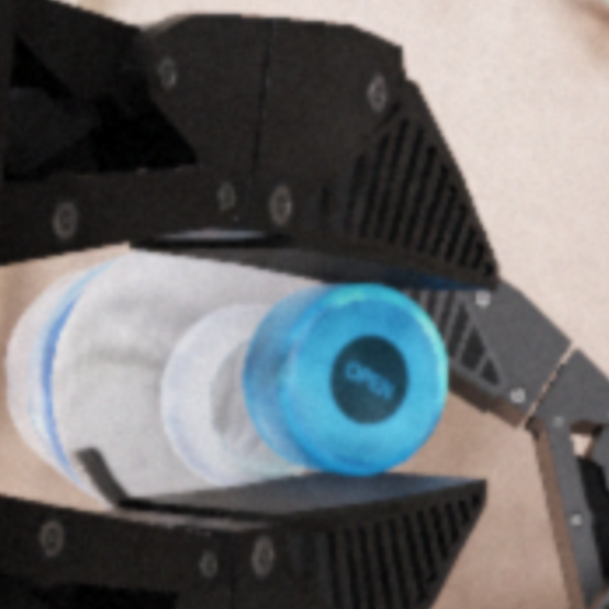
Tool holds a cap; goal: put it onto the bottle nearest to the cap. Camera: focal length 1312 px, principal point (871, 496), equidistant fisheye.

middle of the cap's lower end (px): (325, 377)
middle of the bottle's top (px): (274, 401)
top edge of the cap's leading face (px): (339, 285)
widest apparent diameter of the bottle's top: 151 px
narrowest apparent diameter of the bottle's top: 138 px
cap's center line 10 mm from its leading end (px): (350, 378)
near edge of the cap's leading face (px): (242, 364)
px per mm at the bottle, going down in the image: 6.0
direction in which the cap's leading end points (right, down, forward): [-0.74, -0.10, 0.66]
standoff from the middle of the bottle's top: 3.9 mm
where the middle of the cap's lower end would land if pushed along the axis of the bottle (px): (318, 376)
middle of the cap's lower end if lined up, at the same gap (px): (280, 403)

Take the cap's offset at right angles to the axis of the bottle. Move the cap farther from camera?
No

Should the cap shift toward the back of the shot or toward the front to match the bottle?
Toward the front

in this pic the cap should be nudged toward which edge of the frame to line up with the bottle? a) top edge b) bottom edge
b

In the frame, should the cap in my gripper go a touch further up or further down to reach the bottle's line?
down
